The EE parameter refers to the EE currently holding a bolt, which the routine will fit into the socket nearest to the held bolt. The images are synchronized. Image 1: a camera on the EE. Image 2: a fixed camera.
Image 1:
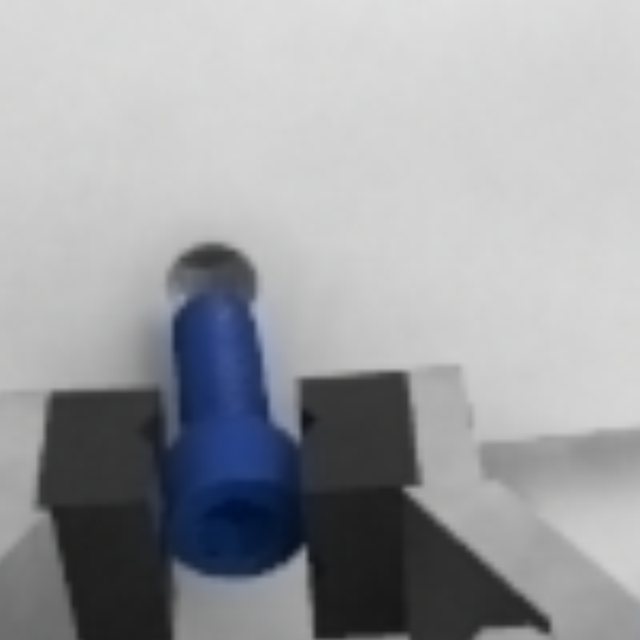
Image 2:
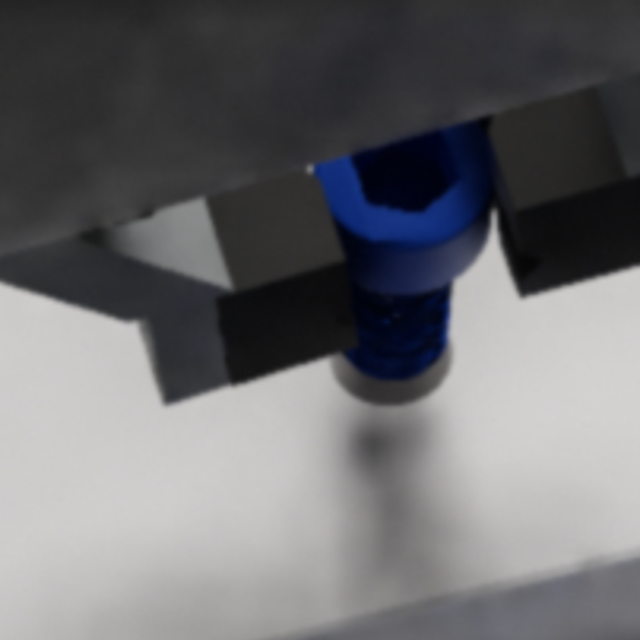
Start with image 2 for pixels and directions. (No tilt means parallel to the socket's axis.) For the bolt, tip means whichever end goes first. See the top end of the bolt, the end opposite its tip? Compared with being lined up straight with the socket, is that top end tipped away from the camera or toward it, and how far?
Toward the camera, 12 degrees.
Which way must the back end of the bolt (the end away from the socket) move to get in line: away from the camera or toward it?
Away from the camera
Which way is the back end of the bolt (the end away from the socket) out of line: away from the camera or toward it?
Toward it
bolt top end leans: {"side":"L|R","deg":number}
{"side":"R","deg":3}
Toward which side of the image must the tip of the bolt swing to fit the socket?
Right
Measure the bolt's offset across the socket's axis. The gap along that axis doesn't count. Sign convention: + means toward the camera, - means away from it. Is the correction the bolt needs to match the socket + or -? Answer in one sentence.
The correction is -.
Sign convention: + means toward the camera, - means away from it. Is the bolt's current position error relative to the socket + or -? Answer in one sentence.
The error is +.
